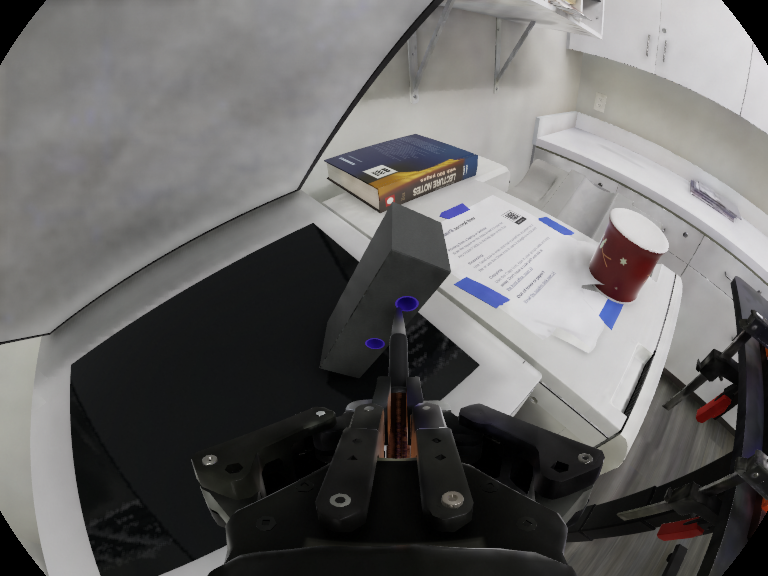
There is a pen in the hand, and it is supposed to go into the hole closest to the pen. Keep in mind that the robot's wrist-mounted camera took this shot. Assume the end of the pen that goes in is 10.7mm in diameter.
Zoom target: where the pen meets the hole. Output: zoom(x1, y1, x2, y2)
zoom(340, 280, 440, 380)
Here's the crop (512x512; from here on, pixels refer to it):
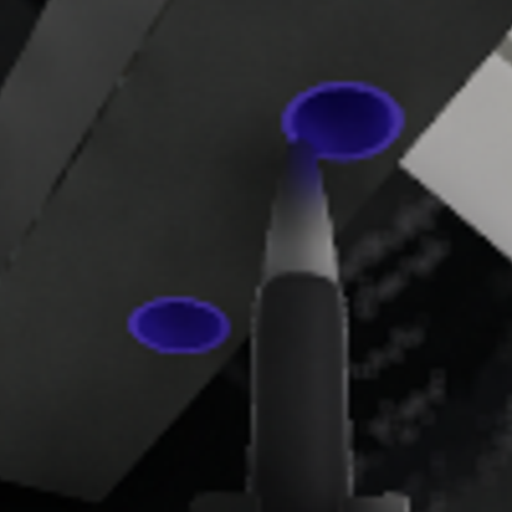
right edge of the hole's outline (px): [393, 121]
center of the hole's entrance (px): [342, 122]
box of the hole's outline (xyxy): [292, 88, 393, 154]
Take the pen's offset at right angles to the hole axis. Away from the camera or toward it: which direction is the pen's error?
Away from the camera.
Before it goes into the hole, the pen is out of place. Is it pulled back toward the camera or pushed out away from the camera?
Pushed out
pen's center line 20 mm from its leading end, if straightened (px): [300, 282]
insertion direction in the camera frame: [0.03, -0.72, 0.70]
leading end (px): [299, 146]
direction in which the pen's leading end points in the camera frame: [0.02, -0.83, 0.56]
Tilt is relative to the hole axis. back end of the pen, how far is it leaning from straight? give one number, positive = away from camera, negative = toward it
+10°
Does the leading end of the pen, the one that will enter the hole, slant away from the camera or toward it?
toward
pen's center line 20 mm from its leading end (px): [300, 297]
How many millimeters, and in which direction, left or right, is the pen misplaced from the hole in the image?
5.2 mm, left
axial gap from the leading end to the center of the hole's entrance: 2.3 mm
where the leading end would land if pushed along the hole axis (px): [299, 132]
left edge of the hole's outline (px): [291, 123]
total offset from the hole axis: 5.5 mm
